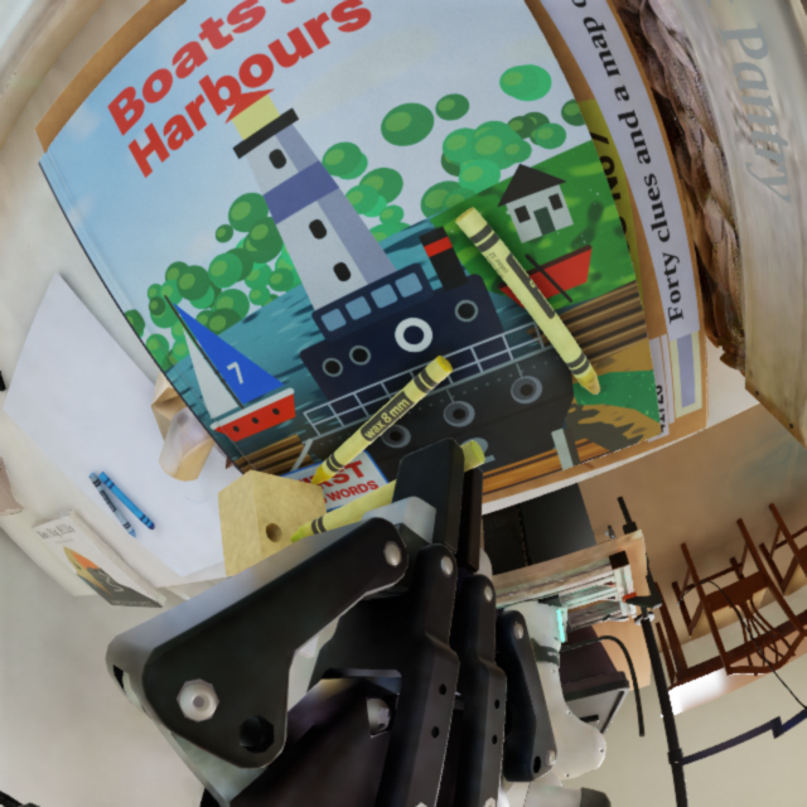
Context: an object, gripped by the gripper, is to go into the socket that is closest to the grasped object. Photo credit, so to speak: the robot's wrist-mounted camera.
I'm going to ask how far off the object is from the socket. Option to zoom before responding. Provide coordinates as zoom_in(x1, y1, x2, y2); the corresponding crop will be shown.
zoom_in(210, 480, 340, 610)
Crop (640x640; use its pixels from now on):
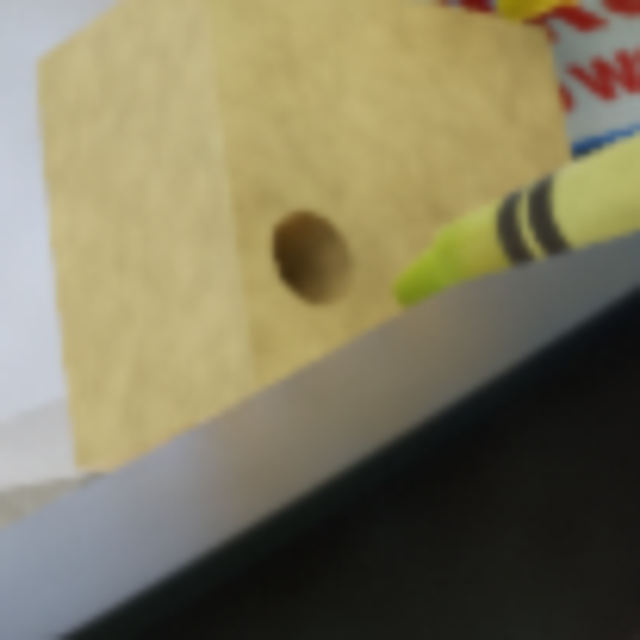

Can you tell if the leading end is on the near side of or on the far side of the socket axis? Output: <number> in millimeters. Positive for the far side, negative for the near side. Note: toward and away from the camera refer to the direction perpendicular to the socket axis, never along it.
+5.0

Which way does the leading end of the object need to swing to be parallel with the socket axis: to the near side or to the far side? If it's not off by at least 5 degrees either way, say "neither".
neither

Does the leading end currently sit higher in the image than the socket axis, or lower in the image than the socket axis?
Lower
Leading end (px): (401, 295)
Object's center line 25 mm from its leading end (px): (596, 208)
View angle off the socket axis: 42 degrees
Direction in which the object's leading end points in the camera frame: [-0.78, 0.48, 0.41]
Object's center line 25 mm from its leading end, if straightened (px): (598, 203)
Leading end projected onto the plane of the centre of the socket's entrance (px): (382, 304)
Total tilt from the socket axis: 1 degree
